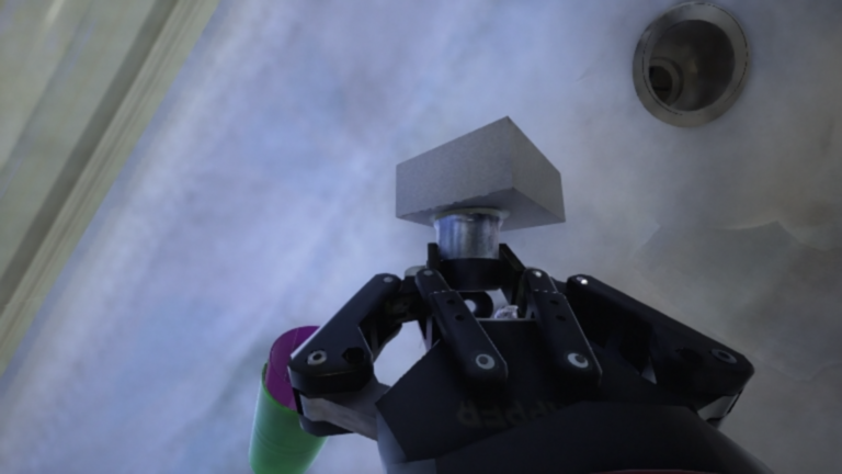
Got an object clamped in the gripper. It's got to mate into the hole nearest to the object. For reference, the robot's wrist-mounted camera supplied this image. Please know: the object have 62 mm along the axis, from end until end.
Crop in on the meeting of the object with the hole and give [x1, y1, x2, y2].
[390, 180, 550, 340]
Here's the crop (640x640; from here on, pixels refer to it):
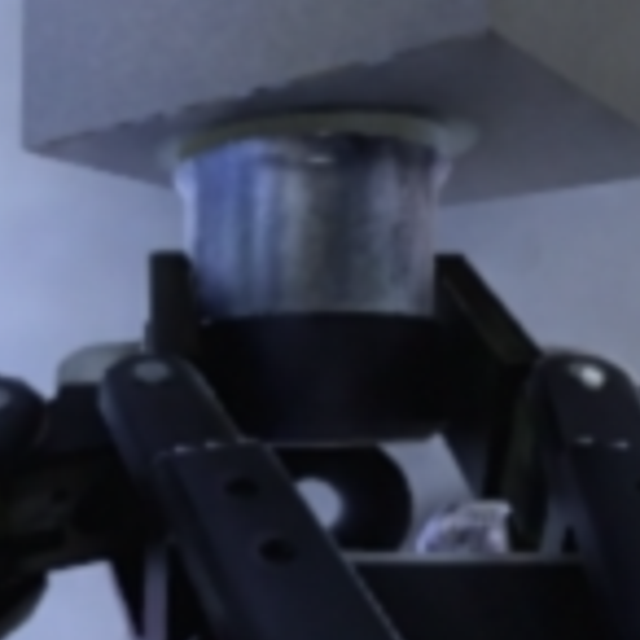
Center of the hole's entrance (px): (309, 150)
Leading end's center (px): (308, 174)
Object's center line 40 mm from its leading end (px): (311, 433)
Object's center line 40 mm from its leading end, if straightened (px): (318, 433)
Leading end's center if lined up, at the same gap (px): (311, 182)

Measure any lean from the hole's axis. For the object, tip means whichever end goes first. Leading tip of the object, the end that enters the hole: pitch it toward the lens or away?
Toward the lens

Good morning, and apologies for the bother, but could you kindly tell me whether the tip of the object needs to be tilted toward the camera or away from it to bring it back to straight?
Toward

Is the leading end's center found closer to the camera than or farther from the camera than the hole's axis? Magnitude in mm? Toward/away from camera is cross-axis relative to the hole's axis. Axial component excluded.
Hard to tell from this view: probably between 10 mm closer and 3 mm farther. A closer look or another angle would help.
